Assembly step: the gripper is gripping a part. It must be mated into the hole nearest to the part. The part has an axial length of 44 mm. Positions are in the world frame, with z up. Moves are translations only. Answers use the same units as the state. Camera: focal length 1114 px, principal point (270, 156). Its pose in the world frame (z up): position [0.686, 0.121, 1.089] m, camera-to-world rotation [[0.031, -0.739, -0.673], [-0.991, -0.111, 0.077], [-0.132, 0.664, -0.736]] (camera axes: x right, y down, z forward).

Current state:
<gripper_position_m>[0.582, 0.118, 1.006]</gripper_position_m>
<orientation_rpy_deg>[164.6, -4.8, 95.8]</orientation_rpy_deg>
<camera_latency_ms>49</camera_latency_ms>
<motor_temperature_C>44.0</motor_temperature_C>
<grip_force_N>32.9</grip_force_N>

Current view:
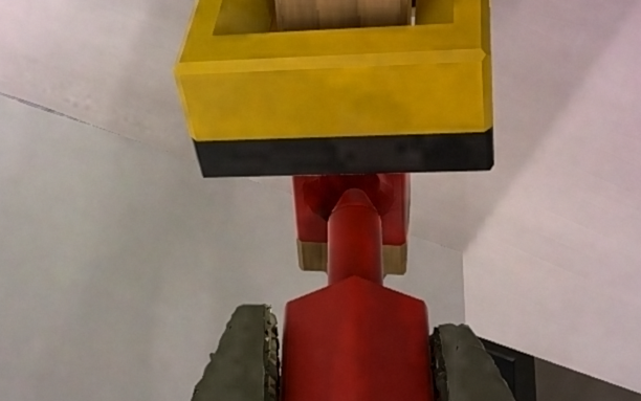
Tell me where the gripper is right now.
[0.582, 0.118, 1.006]
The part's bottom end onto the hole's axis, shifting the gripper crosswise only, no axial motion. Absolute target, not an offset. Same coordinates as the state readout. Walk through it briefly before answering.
Now at [0.582, 0.118, 1.006]
Move by [-0.002, 0.001, 0.000]
x: 0.582 - 0.002 = 0.580
y: 0.118 + 0.001 = 0.119
z: 1.006 + 0.000 = 1.006
So: [0.580, 0.119, 1.006]
